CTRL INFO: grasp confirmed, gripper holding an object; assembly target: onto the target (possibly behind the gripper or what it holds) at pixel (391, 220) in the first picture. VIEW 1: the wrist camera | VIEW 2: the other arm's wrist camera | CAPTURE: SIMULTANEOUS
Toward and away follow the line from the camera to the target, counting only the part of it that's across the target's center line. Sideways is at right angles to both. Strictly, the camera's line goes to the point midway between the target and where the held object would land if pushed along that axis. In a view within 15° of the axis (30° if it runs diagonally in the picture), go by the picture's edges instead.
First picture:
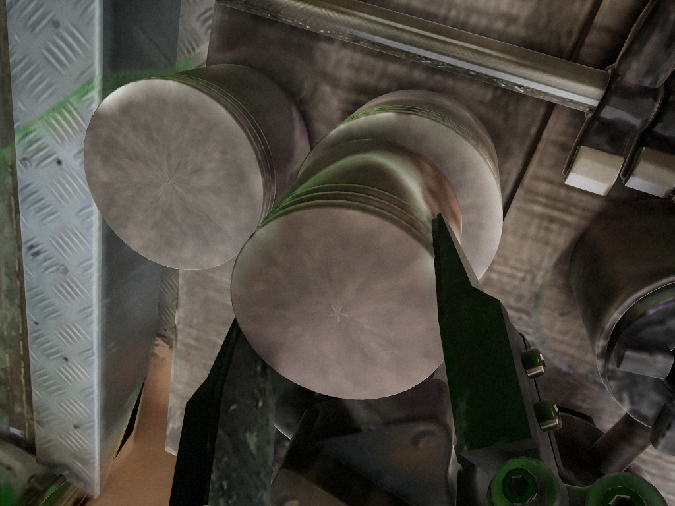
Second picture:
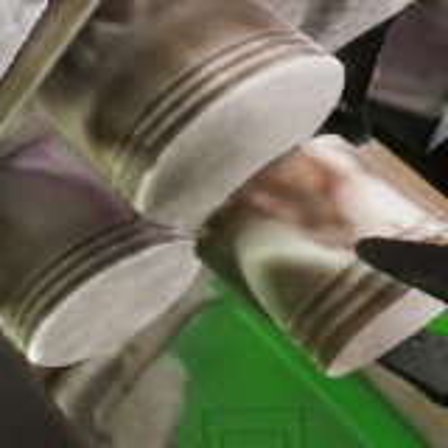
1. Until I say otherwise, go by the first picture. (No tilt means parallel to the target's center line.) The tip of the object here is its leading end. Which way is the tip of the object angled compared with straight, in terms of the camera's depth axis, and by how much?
Toward the camera, 4°

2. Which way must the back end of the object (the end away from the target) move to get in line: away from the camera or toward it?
Toward it

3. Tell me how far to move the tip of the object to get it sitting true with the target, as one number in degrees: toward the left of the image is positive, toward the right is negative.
-3°

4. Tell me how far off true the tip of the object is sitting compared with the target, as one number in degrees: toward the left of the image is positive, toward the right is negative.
3°

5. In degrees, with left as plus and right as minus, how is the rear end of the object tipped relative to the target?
-3°

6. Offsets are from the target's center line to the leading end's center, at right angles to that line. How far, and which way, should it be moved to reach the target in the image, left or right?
5.3 mm right

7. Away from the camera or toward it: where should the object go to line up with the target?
Away from it
